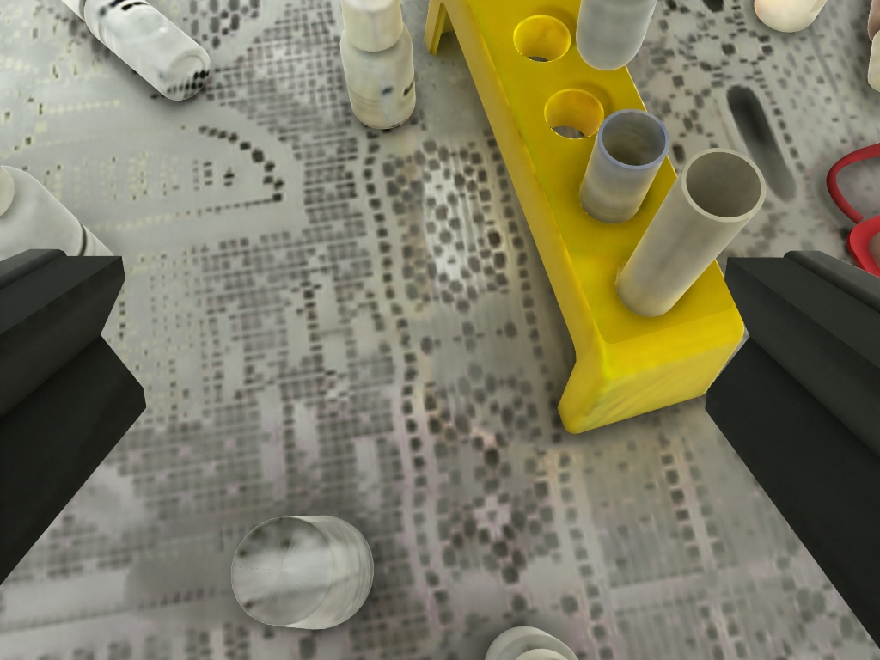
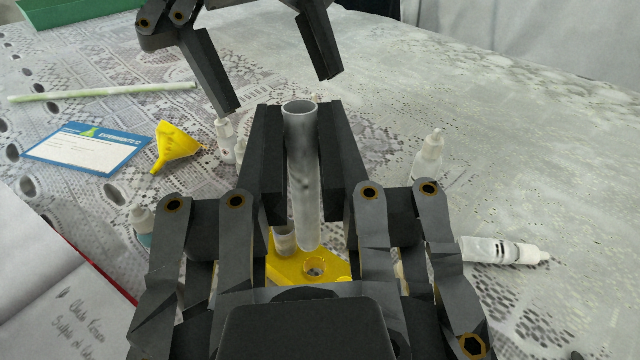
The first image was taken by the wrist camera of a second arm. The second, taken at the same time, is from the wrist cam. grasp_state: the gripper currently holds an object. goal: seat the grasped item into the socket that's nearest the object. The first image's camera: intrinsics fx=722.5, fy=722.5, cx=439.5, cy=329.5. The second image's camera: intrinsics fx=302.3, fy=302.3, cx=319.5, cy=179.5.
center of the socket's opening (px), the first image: [574, 113]
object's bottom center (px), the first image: [605, 49]
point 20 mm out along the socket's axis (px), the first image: [587, 66]
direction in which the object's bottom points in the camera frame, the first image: [0.07, 0.21, 0.97]
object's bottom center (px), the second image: [308, 245]
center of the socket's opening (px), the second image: [314, 265]
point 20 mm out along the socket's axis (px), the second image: [314, 251]
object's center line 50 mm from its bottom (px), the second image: [304, 186]
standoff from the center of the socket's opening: 28.2 mm
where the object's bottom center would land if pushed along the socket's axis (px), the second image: [310, 266]
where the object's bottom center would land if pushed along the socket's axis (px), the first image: [584, 118]
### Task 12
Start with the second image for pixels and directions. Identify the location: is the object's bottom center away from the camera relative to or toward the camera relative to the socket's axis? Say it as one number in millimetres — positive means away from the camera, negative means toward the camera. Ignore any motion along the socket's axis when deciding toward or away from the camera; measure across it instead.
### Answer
0.0
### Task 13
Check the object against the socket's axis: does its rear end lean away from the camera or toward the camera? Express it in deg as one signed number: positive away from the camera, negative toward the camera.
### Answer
7
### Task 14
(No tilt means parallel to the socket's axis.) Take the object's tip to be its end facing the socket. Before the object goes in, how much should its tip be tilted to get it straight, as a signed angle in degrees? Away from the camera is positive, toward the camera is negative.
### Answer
+7°
